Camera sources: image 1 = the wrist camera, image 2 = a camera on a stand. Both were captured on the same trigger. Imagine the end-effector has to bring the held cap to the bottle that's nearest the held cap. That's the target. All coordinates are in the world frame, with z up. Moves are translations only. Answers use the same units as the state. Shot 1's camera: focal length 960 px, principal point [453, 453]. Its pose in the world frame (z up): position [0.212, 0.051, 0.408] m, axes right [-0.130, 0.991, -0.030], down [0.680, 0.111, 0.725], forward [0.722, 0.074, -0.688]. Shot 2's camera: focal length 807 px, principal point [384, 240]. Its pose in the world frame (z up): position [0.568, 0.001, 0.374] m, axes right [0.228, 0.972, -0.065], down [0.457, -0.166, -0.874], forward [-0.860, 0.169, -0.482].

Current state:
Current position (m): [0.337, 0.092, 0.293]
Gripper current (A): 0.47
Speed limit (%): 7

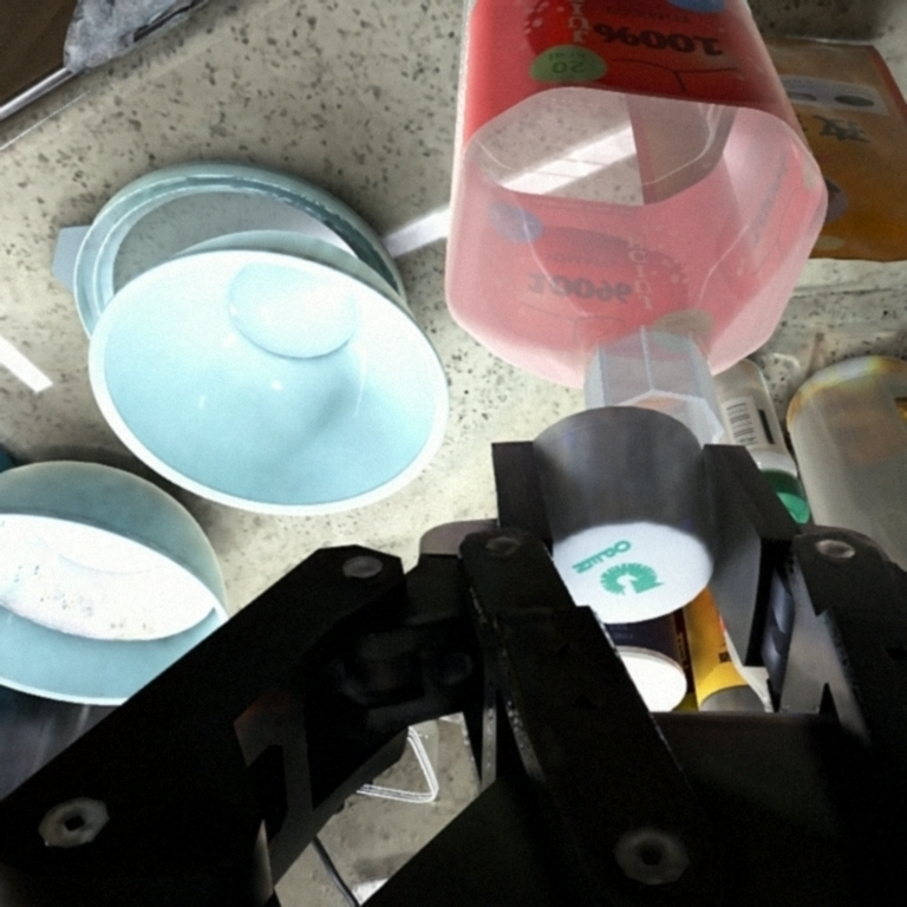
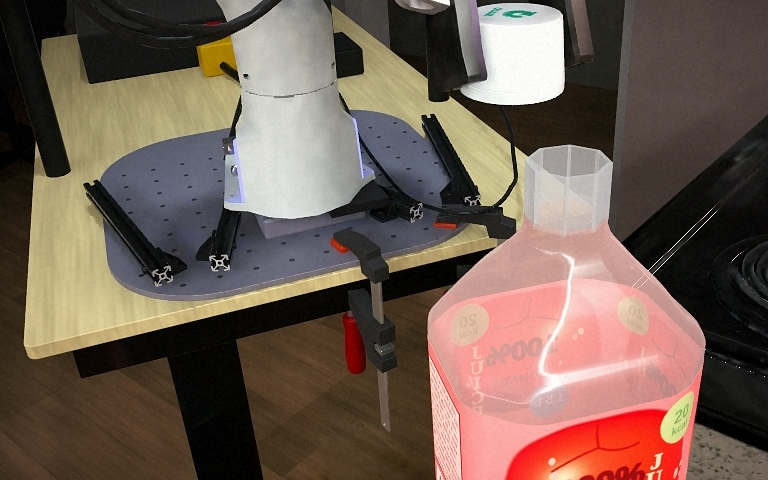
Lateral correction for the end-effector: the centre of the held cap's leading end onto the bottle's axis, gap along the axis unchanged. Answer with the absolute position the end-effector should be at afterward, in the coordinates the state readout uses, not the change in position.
[0.350, 0.107, 0.293]

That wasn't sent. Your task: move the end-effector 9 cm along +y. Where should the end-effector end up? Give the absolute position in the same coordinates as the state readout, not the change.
[0.337, 0.182, 0.293]
